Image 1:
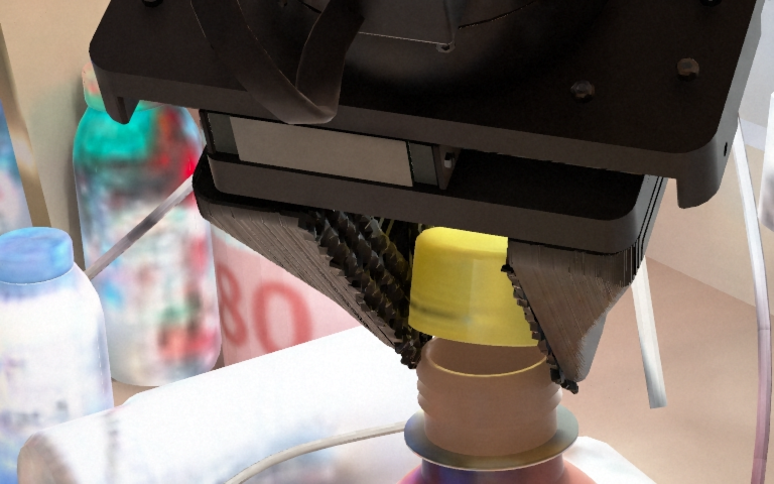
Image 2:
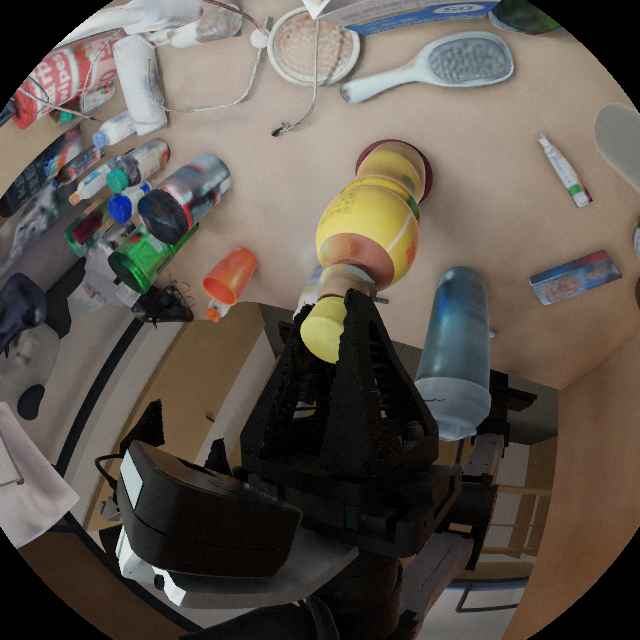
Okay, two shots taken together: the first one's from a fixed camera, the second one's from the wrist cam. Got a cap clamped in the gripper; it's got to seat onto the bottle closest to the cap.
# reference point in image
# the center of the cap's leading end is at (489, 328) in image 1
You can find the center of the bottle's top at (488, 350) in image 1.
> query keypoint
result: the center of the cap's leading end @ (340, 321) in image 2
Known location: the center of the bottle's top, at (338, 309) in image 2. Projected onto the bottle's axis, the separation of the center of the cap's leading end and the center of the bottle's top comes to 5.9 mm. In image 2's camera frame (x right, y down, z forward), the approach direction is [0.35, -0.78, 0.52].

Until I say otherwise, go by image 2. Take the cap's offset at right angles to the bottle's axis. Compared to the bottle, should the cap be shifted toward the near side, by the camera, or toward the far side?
Toward the near side, 0.9 mm.
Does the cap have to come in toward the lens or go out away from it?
in
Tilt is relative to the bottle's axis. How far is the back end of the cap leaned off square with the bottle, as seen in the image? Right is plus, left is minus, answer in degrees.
-8°
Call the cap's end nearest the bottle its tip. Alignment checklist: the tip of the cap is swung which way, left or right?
right
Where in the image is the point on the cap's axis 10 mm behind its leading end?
(332, 333)
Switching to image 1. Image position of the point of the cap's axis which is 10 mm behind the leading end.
(494, 275)
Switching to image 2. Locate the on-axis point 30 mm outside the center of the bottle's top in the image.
(318, 358)
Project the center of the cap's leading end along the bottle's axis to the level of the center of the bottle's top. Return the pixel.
(344, 312)
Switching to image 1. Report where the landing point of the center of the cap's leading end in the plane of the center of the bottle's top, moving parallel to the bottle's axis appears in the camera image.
(490, 358)
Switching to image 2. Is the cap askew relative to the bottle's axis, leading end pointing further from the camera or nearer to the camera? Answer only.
further
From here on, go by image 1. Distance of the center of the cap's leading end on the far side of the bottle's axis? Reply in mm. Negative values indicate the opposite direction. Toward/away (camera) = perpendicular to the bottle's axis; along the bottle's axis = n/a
-3.4
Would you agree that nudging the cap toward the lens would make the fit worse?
Yes
